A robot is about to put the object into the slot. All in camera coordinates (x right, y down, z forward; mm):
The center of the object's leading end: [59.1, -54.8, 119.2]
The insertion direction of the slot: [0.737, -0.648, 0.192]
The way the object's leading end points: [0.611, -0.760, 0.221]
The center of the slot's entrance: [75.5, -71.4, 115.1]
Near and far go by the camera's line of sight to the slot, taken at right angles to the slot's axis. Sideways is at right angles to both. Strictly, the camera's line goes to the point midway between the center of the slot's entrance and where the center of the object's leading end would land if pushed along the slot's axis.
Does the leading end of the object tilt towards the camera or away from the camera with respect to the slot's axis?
Away

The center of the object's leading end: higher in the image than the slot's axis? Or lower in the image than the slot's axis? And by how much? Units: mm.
2 mm lower

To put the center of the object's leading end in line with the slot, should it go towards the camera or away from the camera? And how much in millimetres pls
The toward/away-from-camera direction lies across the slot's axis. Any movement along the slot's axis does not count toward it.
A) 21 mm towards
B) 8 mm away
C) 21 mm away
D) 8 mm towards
D

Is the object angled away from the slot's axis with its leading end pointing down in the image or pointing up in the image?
Up
